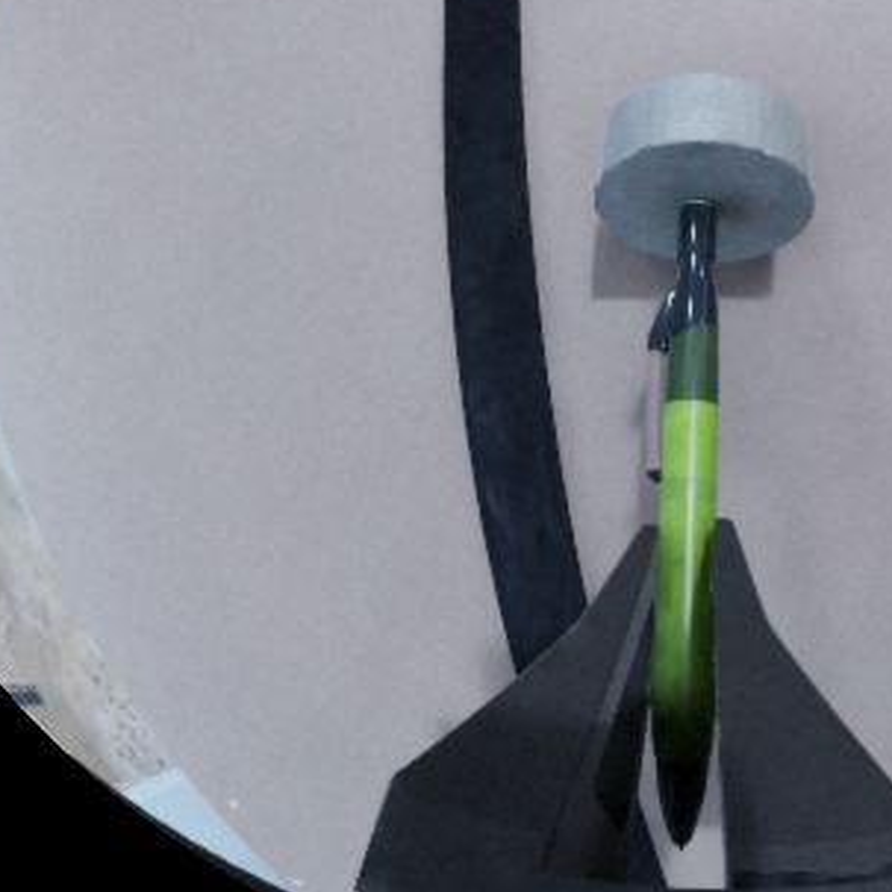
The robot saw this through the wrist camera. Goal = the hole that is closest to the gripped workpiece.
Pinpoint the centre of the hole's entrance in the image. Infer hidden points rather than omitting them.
(704, 210)

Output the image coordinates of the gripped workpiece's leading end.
(698, 206)

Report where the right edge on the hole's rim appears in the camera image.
(726, 211)

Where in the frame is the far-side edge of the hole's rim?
(703, 222)

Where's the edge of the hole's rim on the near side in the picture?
(704, 198)

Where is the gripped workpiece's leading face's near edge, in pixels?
(698, 197)

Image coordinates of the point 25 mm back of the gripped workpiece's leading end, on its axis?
(695, 295)

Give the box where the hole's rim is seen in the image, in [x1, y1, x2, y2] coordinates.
[682, 198, 726, 222]

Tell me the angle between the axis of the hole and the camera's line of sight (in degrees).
56.4°

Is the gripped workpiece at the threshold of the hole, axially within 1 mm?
Yes

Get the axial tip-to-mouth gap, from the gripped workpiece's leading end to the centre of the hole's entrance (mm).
0 mm

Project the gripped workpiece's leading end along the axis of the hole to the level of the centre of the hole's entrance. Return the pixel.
(698, 205)

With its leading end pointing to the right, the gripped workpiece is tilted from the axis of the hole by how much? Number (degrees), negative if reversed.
-0.1

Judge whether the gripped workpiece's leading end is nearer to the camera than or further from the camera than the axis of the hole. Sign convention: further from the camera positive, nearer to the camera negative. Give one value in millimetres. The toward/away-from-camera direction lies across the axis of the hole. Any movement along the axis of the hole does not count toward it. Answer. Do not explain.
-2

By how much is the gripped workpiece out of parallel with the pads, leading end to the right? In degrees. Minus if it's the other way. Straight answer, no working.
-0.3

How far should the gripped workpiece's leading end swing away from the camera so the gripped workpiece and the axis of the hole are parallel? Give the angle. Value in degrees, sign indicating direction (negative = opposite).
1.2
